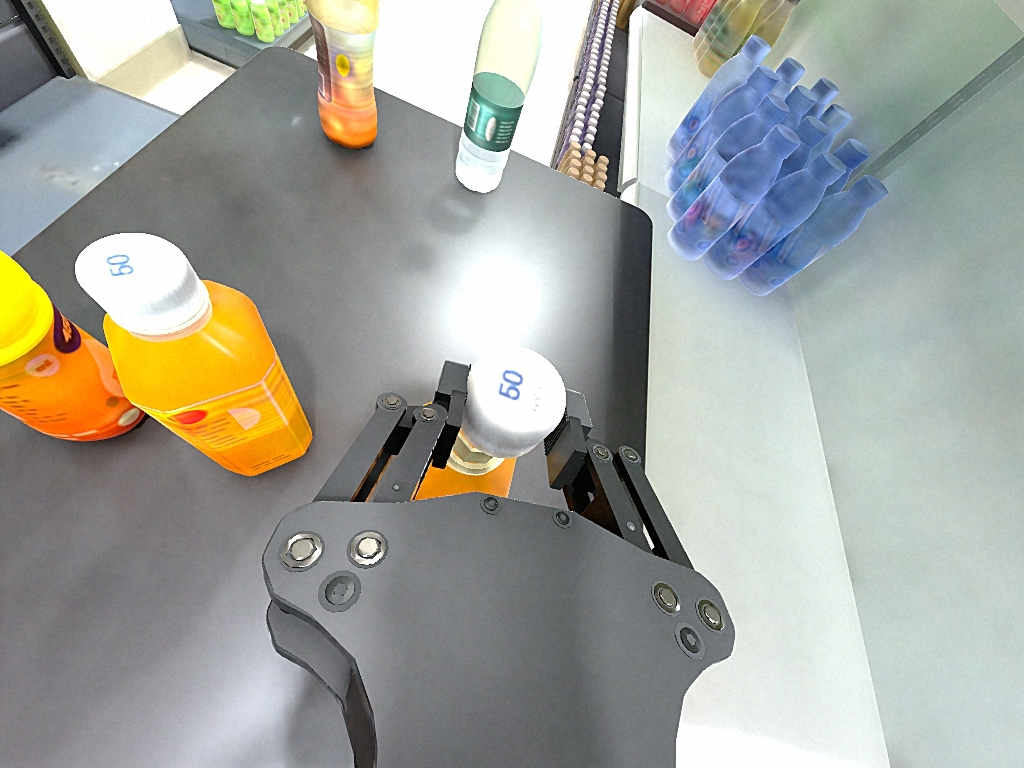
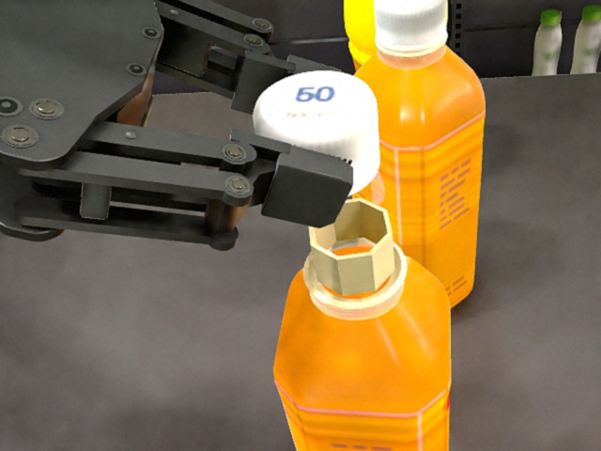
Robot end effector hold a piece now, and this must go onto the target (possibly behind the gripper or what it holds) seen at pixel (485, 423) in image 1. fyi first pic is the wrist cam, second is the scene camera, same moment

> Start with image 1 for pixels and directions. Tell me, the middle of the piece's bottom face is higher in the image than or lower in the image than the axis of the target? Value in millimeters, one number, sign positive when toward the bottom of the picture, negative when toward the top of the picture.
5.5
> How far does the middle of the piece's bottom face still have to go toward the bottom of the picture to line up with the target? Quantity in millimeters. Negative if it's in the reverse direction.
-5.5
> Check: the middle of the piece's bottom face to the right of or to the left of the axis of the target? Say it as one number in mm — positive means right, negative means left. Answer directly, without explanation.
-0.5
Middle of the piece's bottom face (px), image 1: x=502, y=413
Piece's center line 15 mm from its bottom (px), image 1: x=514, y=395
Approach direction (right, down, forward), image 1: [-0.30, 0.42, 0.86]
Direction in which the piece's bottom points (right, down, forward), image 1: [-0.30, 0.44, 0.85]
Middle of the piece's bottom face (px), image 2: x=321, y=163
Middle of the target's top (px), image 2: x=349, y=227
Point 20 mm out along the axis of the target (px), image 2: x=343, y=178
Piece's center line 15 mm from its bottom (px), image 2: x=315, y=119
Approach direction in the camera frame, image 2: [0.14, 0.70, 0.70]
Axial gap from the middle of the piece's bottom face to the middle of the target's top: 26.2 mm
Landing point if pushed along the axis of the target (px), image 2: x=331, y=229
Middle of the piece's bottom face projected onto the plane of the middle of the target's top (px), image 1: x=483, y=436
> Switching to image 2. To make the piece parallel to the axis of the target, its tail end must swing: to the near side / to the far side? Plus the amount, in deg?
0.6 degrees to the near side
